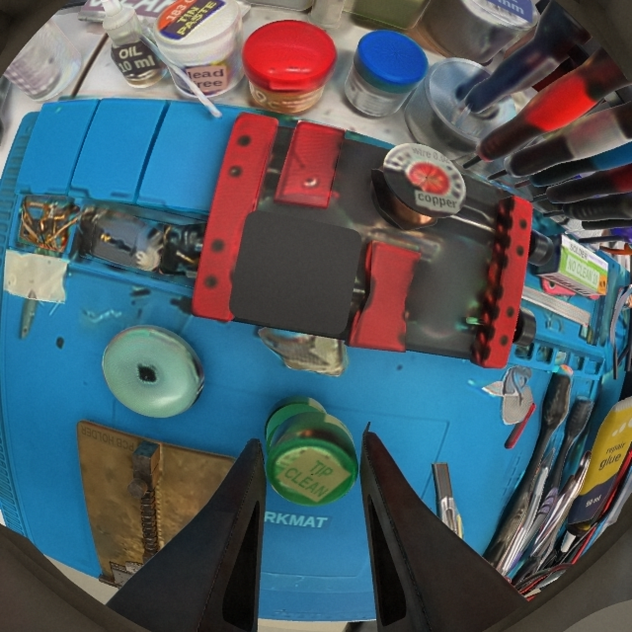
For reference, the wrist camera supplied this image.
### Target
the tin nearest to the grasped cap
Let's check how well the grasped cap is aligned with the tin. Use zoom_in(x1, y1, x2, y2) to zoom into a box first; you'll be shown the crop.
zoom_in(200, 350, 380, 530)
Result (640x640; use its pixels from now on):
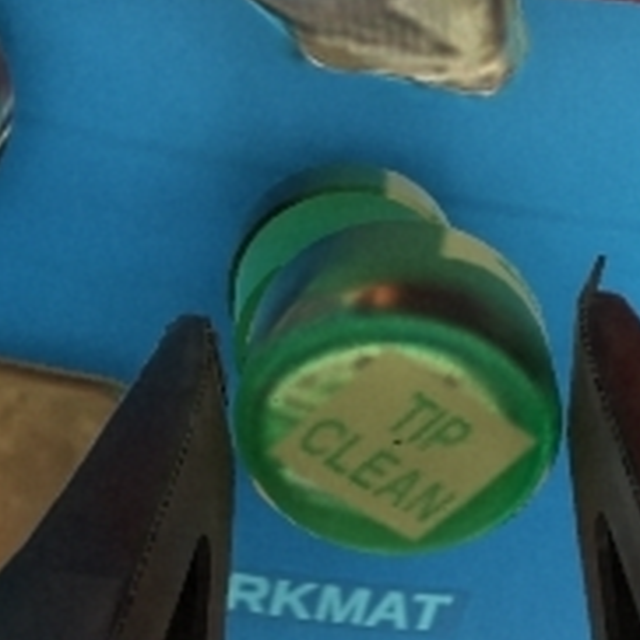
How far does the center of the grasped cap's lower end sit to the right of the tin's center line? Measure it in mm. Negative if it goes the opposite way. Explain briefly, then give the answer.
Leading end at (398, 351), tin at (357, 349)
Gap along the axis ≈ 4.9 mm
Pushed straight on, it lands at (393, 330)
Its miss has a component of 38.8 px right
Scale that way ≈ 9.51 px/mm
Offset = 38.8 / 9.51 = 4.1 mm
=> 4.1
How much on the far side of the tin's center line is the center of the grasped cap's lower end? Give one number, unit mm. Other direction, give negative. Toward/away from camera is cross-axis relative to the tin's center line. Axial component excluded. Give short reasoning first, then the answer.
Leading end at (398, 351), tin at (357, 349)
Gap along the axis ≈ 4.9 mm
Pushed straight on, it lands at (393, 330)
Its miss has a component of 12.8 px to the near side
Scale that way ≈ 8.13 px/mm
Offset = 12.8 / 8.13 = 1.6 mm
=> -1.6
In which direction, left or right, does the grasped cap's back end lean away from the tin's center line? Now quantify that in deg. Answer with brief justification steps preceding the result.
Leading end at (398, 351)
10 mm back along its center line: (398, 402)
If it were straight, that would be at (410, 400)
The difference has a component of 12.6 px left
At about 10.74 px/mm, that's 12.6 / 10.74 = 1.2 mm
Its back end leans asin(1.2 / 10) = 7° that way, so its leading end points right
=> Left, 7 degrees
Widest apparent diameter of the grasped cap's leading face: 293 px
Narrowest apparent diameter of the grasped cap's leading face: 248 px
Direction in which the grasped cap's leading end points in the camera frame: [0.00, -0.10, 1.00]
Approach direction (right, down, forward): [-0.12, -0.09, 0.99]
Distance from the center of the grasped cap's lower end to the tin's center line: 4.4 mm
